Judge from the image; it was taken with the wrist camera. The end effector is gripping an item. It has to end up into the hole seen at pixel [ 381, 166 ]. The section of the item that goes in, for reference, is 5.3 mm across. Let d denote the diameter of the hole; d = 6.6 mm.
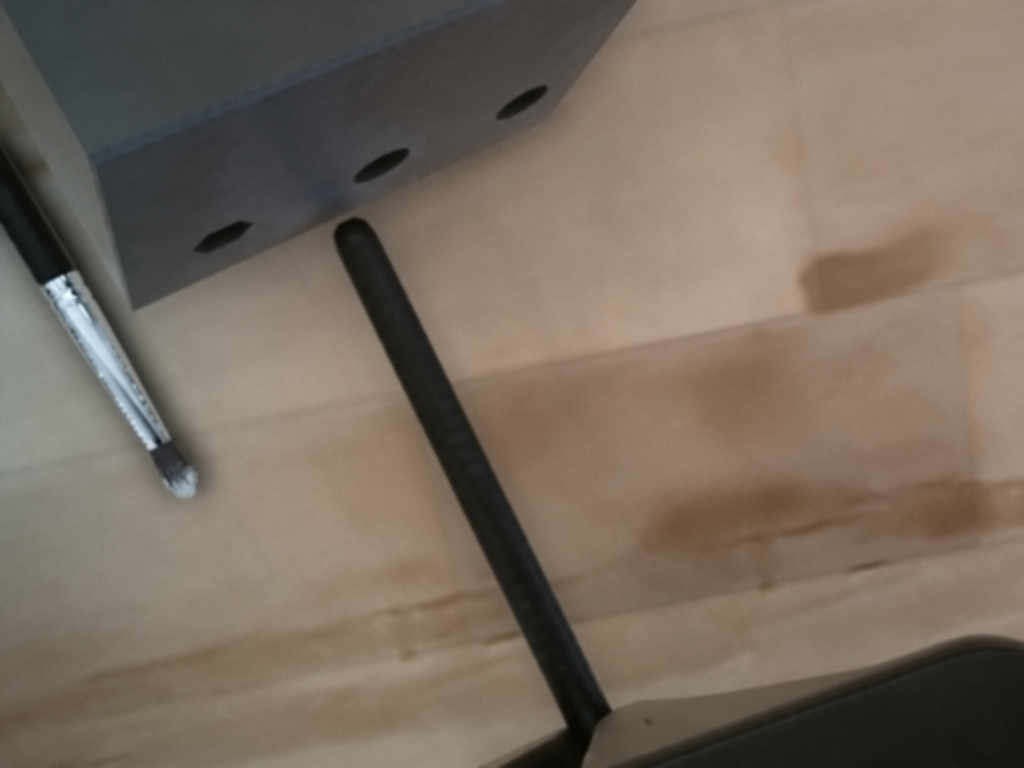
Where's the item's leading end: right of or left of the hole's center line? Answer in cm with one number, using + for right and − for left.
-0.6
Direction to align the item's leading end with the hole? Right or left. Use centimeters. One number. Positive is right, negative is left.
0.6
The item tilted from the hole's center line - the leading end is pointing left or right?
Right
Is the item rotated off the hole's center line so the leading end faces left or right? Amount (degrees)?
3.9° right
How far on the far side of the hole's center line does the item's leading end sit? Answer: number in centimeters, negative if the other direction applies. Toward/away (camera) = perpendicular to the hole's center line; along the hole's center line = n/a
0.6
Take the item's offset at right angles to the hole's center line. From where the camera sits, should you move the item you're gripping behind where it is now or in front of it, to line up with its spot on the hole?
In front
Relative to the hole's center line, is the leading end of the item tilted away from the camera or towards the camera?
Towards
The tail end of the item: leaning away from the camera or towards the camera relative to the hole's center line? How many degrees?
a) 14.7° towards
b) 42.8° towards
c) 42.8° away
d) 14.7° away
d
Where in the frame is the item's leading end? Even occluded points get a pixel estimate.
(345, 220)
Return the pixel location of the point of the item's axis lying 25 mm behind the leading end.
(444, 420)
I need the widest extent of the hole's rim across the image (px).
64
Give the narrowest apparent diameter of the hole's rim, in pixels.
17
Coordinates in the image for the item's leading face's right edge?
(363, 211)
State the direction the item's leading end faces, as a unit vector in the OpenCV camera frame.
[-0.41, -0.88, -0.24]
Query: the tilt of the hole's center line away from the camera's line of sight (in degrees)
75.0
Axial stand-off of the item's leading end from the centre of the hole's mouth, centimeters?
0.2 cm
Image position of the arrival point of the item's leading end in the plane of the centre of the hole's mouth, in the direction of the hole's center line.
(338, 207)
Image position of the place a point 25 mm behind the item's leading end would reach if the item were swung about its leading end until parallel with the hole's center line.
(459, 419)
